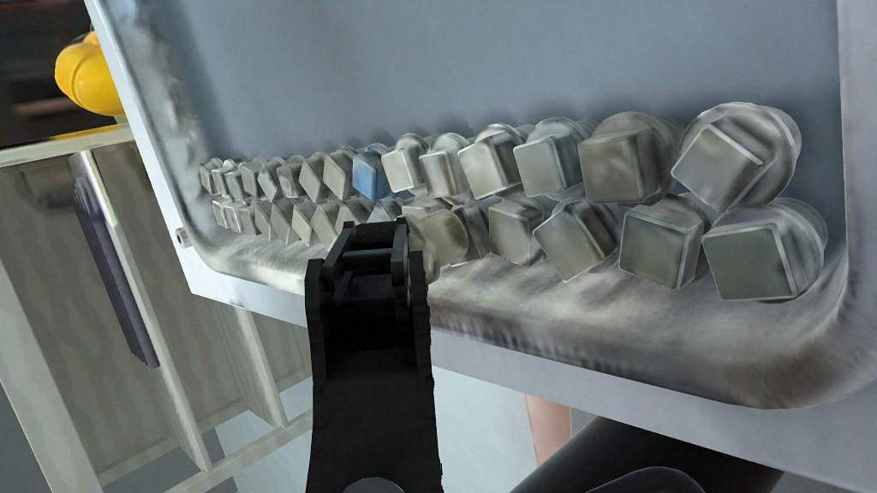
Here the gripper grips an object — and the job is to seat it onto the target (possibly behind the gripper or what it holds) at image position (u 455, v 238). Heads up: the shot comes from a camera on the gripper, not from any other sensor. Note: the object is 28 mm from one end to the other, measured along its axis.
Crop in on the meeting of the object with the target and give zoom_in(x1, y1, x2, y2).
zoom_in(390, 140, 530, 280)
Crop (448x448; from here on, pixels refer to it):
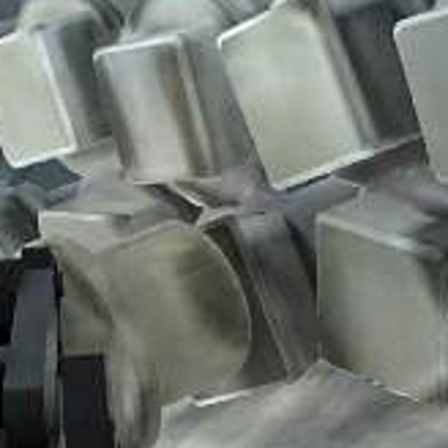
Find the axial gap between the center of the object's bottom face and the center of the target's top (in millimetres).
1.9
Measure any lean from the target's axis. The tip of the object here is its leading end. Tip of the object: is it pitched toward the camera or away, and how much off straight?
Toward, 10°
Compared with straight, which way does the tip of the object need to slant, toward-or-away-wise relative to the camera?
Away from the camera
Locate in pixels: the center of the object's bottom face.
(205, 295)
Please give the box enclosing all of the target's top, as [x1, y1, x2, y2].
[127, 213, 296, 410]
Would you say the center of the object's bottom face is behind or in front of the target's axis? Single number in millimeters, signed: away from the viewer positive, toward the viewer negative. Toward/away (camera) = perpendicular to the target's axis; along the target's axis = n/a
-3.4
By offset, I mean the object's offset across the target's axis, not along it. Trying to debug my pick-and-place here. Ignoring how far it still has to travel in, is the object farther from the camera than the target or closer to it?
Closer
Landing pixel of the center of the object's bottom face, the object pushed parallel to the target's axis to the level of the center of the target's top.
(217, 290)
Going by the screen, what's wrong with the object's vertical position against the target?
It's high
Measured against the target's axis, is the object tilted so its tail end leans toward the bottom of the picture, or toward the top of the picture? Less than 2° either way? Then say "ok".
ok
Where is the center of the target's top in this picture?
(208, 316)
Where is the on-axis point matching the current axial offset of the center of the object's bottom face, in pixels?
(197, 321)
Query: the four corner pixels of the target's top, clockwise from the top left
(127, 252), (229, 213), (296, 385), (189, 410)
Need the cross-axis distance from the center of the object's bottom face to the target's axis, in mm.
4.2
